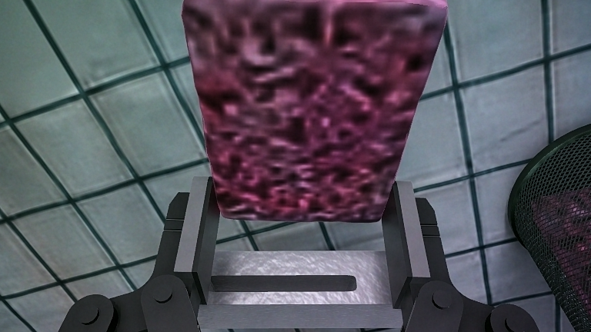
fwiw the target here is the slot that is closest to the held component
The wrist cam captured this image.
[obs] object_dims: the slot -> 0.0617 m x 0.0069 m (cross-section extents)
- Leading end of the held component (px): (301, 218)
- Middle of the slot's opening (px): (281, 283)
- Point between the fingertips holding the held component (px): (301, 198)
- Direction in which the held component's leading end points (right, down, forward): [-0.02, 0.64, 0.77]
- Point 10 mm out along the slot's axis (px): (281, 276)
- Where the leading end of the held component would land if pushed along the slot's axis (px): (300, 244)

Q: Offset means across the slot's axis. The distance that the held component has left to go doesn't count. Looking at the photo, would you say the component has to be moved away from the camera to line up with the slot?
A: No

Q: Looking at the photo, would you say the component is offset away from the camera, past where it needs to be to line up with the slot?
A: Yes

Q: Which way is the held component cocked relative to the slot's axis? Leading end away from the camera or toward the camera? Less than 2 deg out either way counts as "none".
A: Toward
